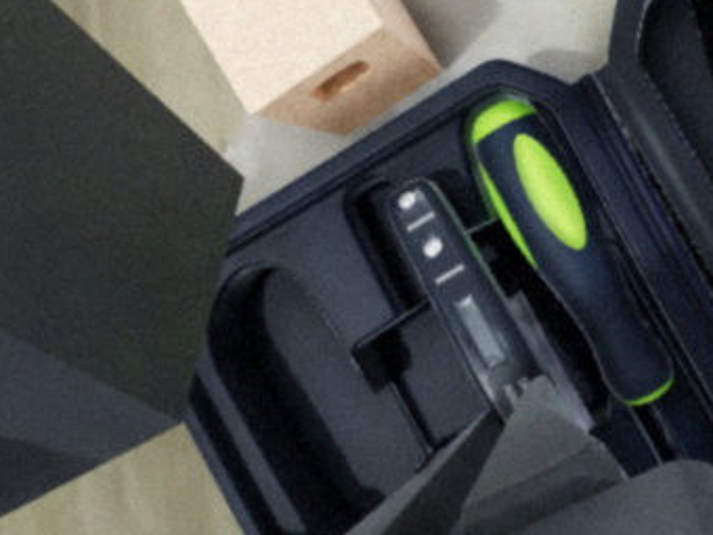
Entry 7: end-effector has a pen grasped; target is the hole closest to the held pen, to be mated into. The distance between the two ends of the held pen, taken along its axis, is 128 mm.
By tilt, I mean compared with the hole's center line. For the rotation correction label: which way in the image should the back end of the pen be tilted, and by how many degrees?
Right, 2°
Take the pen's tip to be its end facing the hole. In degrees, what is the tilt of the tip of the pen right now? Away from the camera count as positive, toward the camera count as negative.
+8°
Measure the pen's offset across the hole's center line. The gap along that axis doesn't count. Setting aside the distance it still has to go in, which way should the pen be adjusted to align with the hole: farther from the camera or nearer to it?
Nearer
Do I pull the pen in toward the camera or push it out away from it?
Pull it in toward the camera, 3.7 mm.
